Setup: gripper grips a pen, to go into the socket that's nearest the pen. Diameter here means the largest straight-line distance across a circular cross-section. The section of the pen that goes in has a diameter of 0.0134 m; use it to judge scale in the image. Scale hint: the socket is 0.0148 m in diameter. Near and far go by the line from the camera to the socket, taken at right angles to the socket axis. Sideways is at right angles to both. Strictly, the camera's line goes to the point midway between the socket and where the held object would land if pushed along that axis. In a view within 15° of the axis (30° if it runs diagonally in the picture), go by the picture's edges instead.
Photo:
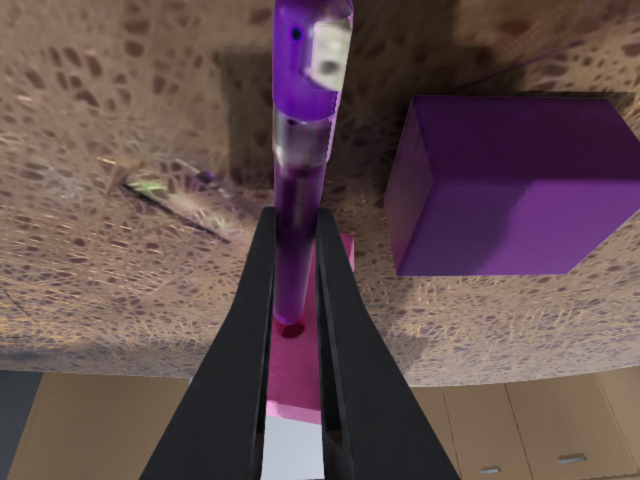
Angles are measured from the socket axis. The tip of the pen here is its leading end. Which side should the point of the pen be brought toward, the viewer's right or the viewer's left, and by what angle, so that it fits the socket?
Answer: The viewer's right, 9°
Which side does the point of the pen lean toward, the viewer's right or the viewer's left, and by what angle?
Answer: The viewer's left, 9°
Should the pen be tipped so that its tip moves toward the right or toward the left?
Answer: Its tip should move toward the right.
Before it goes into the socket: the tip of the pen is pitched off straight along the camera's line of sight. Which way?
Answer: Away from the lens
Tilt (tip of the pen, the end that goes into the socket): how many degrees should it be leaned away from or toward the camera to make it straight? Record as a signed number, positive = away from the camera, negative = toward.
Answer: -4°
